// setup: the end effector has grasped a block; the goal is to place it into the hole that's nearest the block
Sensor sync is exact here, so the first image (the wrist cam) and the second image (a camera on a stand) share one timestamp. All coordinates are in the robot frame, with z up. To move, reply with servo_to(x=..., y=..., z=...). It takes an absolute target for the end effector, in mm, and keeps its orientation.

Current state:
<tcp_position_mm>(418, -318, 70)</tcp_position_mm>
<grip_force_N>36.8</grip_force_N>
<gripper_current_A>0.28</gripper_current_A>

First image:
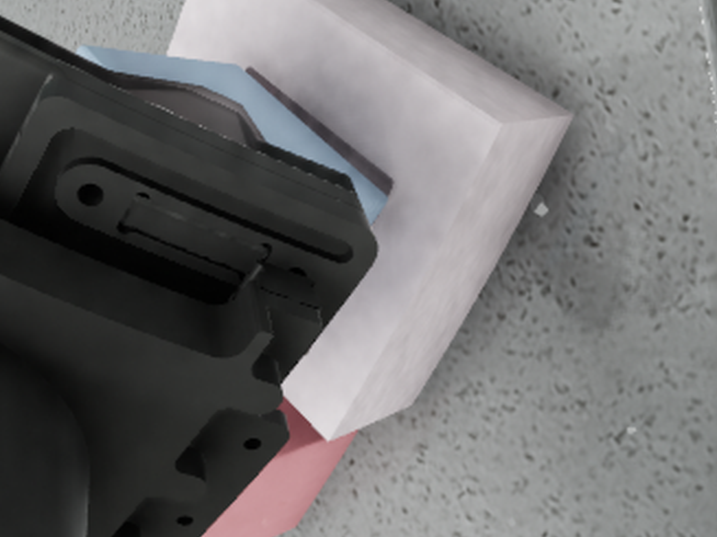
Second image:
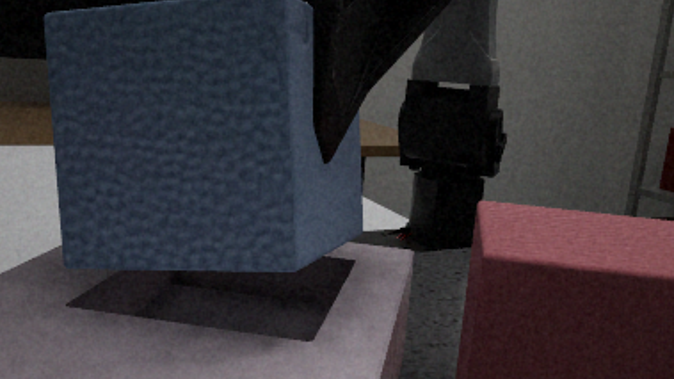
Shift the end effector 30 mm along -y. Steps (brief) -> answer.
Now at (418, -318, 70)
Move by (0, -30, 0)
x: 418 + 0 = 418
y: -318 - 30 = -348
z: 70 + 0 = 70
Final answer: servo_to(x=418, y=-348, z=70)
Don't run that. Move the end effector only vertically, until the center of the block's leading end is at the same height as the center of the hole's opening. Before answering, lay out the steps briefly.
Now at (418, -318, 70)
Move by (0, 0, -8)
x: 418 + 0 = 418
y: -318 + 0 = -318
z: 70 - 8 = 62
Final answer: servo_to(x=418, y=-318, z=62)
